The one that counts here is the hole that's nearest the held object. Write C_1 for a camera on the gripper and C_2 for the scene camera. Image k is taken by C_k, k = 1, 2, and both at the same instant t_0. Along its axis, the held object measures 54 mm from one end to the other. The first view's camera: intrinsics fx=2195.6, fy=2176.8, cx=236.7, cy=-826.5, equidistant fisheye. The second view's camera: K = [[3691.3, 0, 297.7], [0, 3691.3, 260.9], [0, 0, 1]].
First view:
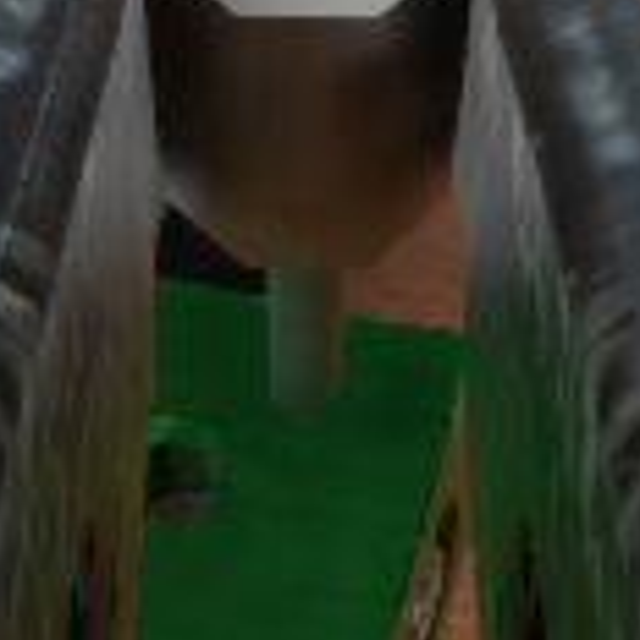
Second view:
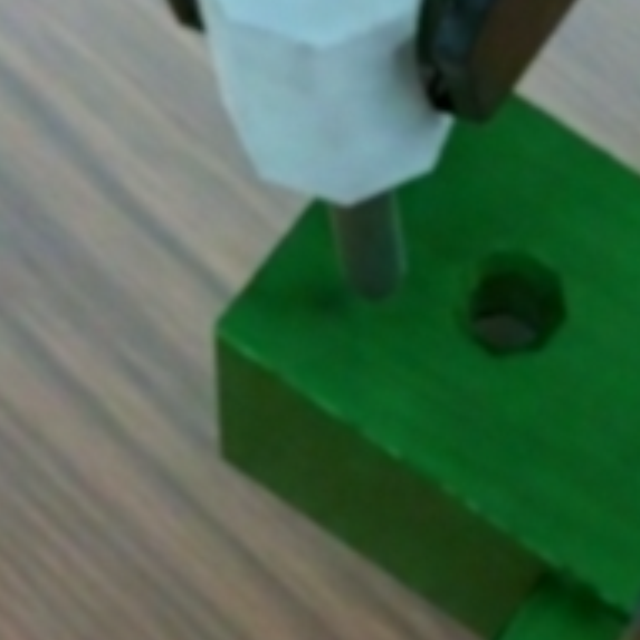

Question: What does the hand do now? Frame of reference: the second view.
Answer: Tilt the held object's upper end 5° to the right, pivoting on its bottom. Move the held object 9.3 mm to the right and 1.1 mm away from the viewer. Then push it straight in.
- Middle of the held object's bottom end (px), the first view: (306, 409)
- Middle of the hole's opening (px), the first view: (166, 475)
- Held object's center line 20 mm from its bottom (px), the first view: (307, 261)
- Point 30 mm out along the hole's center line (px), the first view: (86, 263)
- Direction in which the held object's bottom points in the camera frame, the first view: [0.02, 0.84, 0.55]
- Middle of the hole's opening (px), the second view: (508, 302)
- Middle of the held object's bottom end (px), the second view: (377, 292)
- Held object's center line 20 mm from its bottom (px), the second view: (357, 175)
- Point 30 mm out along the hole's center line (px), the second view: (533, 129)
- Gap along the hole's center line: 2.3 mm
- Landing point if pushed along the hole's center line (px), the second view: (376, 304)
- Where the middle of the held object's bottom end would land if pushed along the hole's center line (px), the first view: (309, 423)
